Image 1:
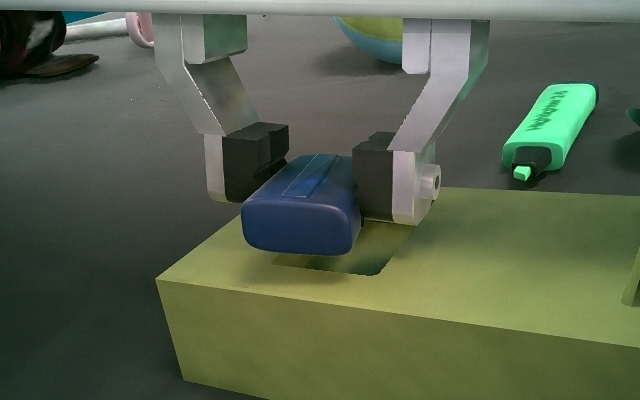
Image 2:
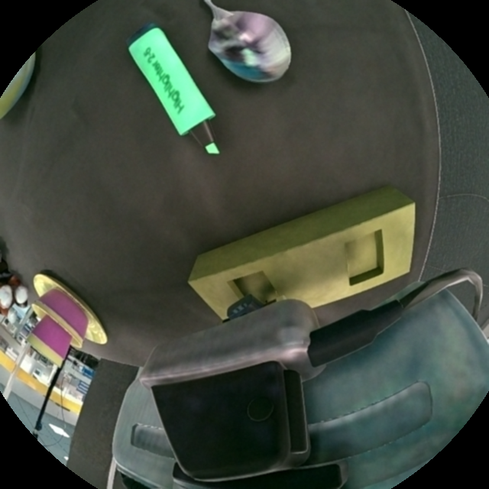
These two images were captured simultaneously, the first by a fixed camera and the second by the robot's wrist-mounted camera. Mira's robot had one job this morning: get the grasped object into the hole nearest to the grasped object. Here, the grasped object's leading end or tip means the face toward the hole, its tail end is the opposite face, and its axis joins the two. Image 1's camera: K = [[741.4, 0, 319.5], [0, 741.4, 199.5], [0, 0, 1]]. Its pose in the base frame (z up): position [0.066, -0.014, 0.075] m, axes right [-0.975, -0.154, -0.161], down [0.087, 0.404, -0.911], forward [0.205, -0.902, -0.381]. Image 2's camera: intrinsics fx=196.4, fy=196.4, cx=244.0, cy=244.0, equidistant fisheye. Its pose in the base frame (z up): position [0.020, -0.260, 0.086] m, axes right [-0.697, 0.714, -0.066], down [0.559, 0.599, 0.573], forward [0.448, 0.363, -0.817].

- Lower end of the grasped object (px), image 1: (317, 224)
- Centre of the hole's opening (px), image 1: (359, 230)
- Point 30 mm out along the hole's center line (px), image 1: (341, 118)
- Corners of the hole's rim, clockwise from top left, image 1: (268, 264), (345, 194), (441, 199), (376, 276)
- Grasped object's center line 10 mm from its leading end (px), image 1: (316, 185)
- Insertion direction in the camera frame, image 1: [0.16, 0.91, 0.38]
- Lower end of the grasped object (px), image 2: (256, 312)
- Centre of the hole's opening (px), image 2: (257, 295)
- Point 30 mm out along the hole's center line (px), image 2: (256, 331)
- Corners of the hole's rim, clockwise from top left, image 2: (225, 281), (264, 269), (285, 306), (251, 315)
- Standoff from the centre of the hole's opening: 6.7 mm
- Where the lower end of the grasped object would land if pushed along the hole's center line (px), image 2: (257, 305)
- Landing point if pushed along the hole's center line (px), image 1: (321, 248)
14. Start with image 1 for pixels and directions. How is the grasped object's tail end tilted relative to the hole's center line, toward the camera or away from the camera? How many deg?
Away, 1°
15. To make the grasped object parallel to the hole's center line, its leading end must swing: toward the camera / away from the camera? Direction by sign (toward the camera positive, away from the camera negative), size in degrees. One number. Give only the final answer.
-1
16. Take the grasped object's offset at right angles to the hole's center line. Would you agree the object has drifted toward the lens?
Yes
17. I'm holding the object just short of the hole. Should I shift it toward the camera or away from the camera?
I should shift it away from the camera.
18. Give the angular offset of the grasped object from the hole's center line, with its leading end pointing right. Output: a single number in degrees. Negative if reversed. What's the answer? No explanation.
-8
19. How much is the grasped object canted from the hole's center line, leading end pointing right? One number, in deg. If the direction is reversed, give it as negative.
-8
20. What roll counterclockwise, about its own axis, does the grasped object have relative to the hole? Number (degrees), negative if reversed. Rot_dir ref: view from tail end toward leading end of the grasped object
15
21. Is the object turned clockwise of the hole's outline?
No.
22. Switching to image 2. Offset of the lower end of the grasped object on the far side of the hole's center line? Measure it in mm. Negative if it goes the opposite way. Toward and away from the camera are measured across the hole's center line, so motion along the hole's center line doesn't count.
12.3
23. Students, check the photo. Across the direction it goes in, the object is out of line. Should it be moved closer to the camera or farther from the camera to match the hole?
Closer
